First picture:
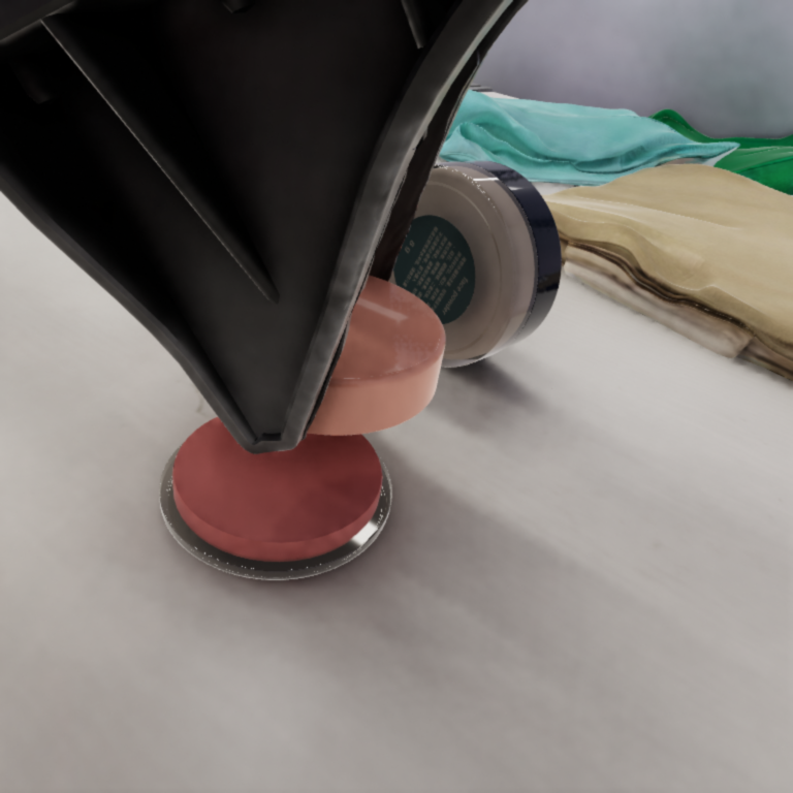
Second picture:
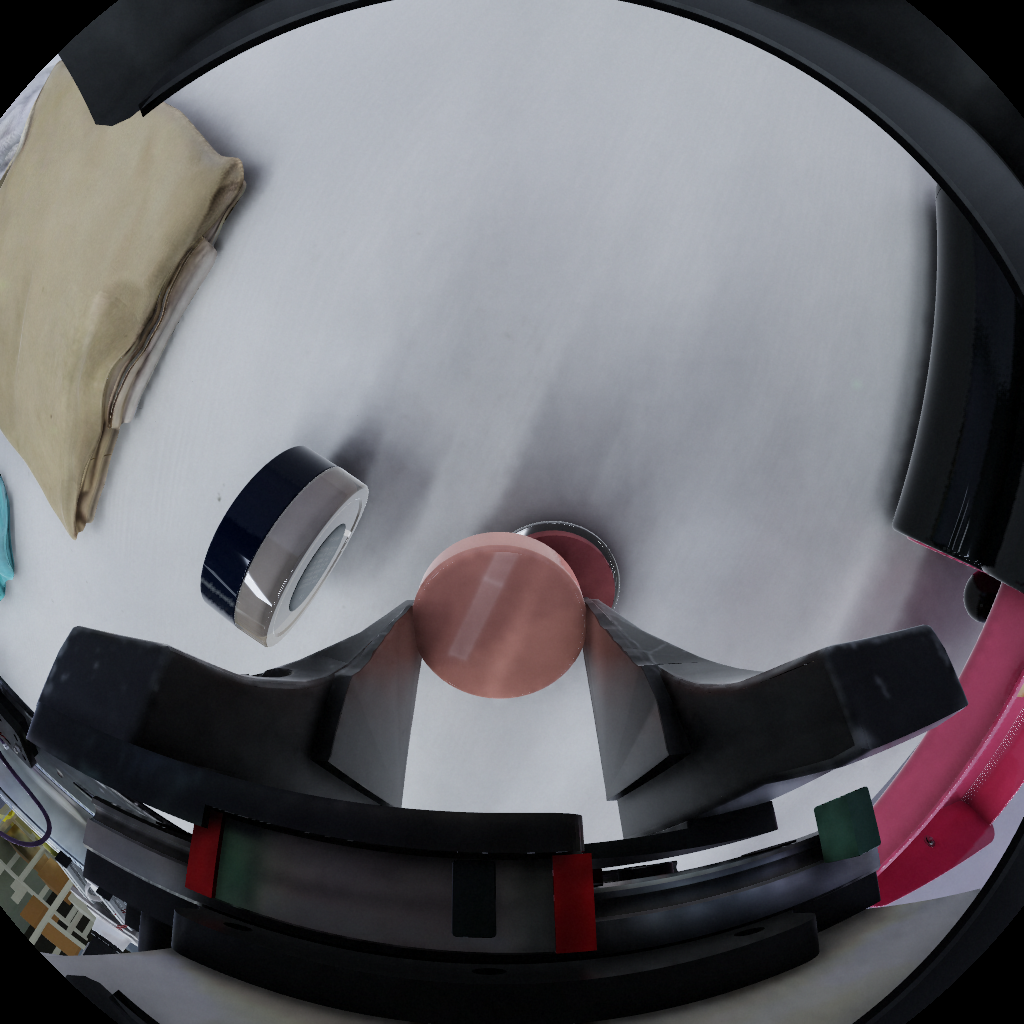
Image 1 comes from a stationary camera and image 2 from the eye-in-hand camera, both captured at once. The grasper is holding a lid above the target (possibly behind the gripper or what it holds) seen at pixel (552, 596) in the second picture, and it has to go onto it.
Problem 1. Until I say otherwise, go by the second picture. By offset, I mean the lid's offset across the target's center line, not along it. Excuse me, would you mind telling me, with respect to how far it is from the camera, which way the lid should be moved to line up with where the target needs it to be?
Farther from the camera

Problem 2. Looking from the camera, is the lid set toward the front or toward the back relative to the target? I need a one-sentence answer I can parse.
It is set toward the front.

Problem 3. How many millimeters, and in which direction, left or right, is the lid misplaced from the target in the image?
19 mm, left

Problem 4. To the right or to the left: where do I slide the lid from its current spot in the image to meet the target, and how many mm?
To the right, 19 mm

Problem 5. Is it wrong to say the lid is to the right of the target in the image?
Yes
